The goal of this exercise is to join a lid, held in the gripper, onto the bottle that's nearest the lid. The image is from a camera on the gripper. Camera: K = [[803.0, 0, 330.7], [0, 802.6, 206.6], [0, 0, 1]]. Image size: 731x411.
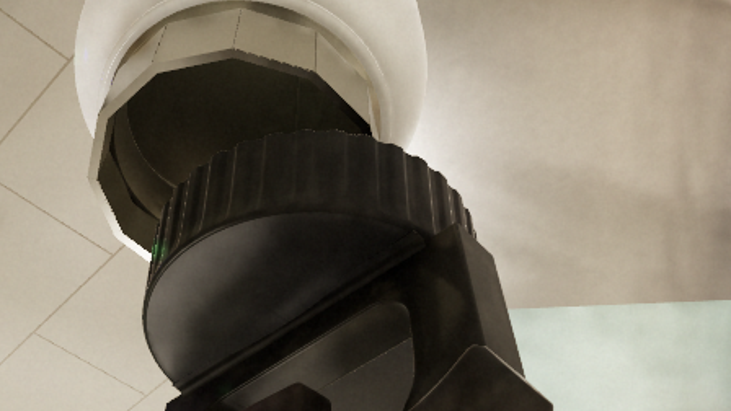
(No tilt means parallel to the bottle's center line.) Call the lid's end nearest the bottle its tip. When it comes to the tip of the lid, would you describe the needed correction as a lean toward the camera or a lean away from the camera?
Away

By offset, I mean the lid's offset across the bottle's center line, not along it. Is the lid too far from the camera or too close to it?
Too far from the camera, by 12.9 mm.

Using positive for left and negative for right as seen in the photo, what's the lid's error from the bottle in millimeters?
-18.5 mm

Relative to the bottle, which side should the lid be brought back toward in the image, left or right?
Left

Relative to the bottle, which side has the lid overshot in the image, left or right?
Right
